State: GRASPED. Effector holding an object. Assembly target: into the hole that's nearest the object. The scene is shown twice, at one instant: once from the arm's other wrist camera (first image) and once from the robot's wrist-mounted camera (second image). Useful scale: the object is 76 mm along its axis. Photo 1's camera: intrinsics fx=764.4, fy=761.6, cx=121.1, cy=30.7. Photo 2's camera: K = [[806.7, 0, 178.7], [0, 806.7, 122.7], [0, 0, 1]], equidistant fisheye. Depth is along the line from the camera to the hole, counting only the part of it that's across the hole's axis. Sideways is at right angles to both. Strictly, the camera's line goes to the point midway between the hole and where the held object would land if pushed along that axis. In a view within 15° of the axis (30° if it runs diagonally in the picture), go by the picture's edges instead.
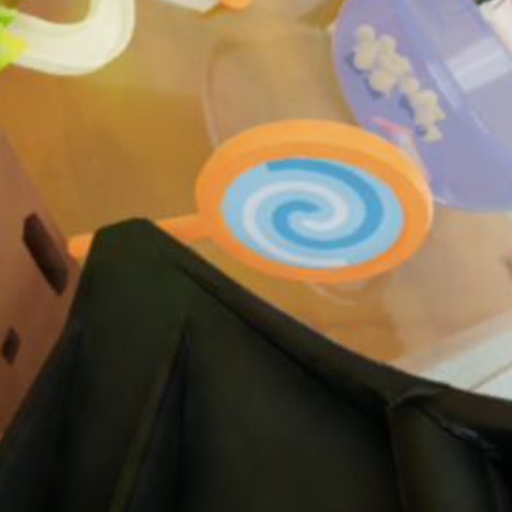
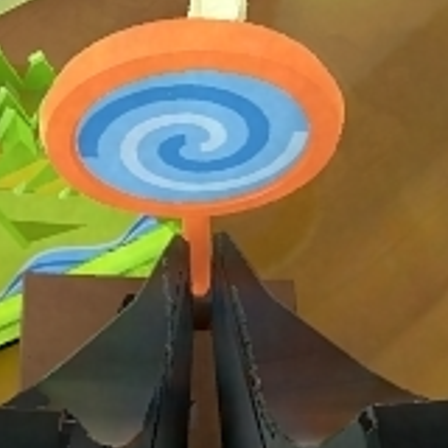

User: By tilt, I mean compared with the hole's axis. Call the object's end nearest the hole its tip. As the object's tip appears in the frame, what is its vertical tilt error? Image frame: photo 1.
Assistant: Tip tilted down

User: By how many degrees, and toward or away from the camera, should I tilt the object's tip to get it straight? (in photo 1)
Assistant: 7 degrees, toward the camera.

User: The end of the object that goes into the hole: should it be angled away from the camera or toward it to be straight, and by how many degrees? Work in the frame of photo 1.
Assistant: Toward the camera, 7°

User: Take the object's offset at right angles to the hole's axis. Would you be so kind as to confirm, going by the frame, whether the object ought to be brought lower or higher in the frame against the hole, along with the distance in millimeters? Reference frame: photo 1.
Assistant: Lower, 1.7 mm

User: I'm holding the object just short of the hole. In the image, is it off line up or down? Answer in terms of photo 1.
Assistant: up

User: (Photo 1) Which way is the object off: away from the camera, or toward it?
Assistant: away
